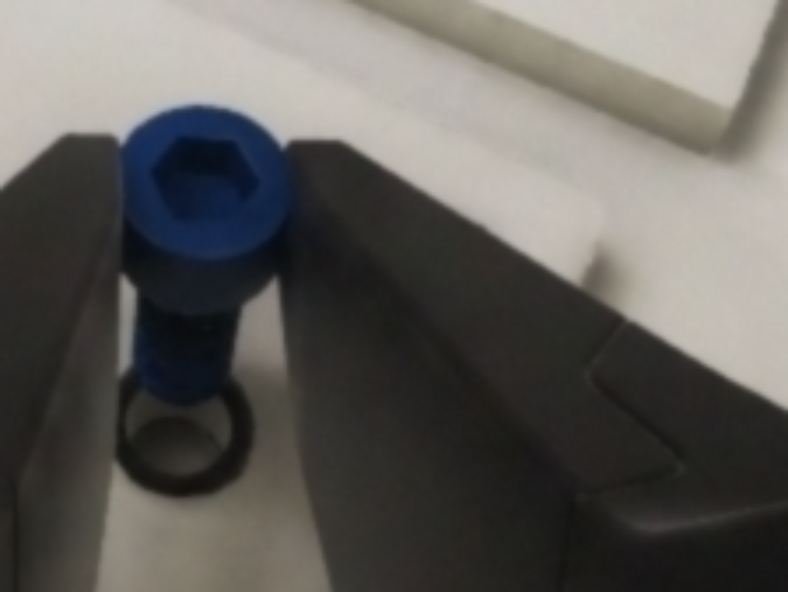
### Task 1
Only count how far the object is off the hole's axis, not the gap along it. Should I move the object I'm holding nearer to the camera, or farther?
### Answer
I should move it nearer.

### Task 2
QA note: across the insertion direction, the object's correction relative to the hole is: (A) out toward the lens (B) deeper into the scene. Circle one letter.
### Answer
A
